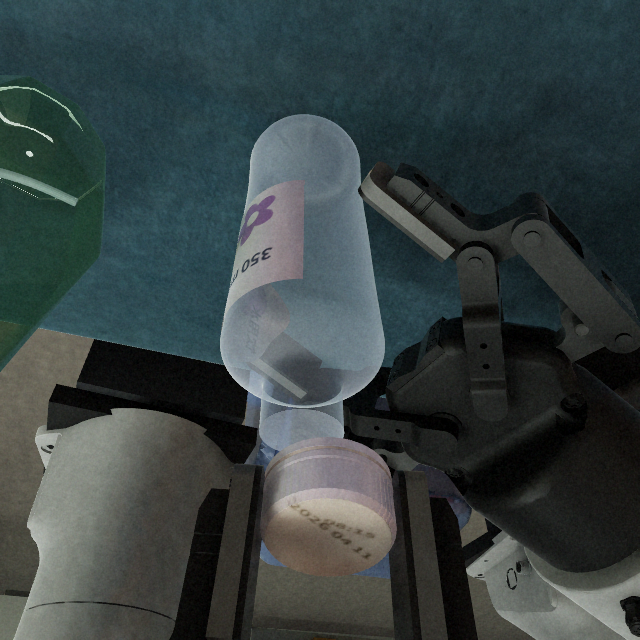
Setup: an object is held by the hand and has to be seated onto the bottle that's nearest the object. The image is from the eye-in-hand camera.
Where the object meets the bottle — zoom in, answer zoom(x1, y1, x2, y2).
zoom(160, 300, 480, 620)
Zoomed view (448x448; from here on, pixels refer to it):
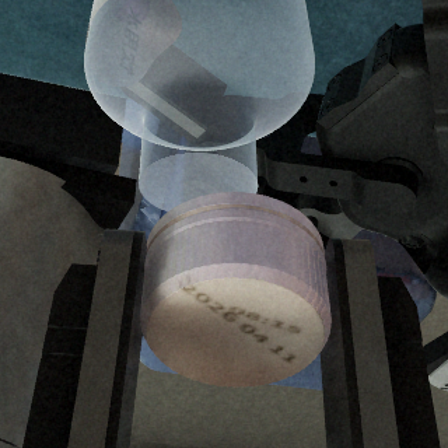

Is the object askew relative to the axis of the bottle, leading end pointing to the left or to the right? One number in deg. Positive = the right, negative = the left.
1

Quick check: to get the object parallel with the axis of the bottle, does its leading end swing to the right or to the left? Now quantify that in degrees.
Left, 1°

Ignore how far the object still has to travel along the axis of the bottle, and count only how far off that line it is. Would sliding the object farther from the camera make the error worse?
No

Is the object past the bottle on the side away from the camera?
No

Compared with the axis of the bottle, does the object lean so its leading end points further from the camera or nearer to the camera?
Further

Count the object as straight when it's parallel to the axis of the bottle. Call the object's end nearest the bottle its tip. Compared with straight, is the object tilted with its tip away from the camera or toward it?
It's tilted with its tip away from the camera.
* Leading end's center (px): (235, 254)
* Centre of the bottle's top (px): (198, 186)
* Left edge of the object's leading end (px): (146, 252)
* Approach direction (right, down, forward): [0.00, -0.72, 0.69]
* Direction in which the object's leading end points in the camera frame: [0.02, -0.54, 0.84]
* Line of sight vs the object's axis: 50°
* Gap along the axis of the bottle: 19 mm
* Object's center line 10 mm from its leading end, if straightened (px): (235, 307)
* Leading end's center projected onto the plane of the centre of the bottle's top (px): (234, 168)
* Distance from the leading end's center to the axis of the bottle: 10 mm
